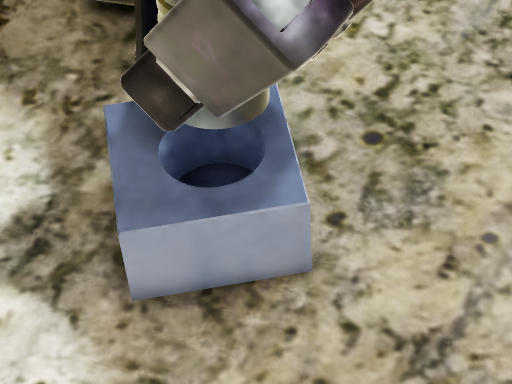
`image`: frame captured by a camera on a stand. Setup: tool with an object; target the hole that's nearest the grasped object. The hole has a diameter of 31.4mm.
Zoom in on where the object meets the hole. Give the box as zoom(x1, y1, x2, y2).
zoom(110, 0, 340, 230)
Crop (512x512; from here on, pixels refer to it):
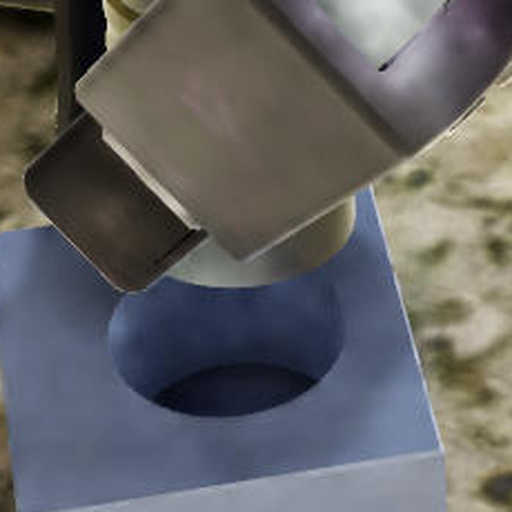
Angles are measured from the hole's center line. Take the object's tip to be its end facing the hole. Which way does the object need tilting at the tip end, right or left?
Right
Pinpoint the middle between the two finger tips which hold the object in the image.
[151, 163]
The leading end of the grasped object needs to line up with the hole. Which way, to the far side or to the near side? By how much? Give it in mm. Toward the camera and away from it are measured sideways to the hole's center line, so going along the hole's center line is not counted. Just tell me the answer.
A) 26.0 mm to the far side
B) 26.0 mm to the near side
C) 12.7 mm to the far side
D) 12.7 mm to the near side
D
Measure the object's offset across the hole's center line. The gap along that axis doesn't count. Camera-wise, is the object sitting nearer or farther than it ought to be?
farther
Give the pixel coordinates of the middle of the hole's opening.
[227, 329]
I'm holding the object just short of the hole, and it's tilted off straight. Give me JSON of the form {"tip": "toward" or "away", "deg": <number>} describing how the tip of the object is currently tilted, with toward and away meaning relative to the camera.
{"tip": "toward", "deg": 7}
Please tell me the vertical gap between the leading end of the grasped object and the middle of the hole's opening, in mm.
7.7 mm
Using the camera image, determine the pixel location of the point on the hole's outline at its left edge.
[107, 342]
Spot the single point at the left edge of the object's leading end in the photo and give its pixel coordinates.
[121, 226]
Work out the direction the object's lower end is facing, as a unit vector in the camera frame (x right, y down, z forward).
[0.02, 0.77, 0.64]
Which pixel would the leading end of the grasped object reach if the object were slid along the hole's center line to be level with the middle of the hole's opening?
[242, 260]
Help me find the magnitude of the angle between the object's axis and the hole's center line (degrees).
8 degrees
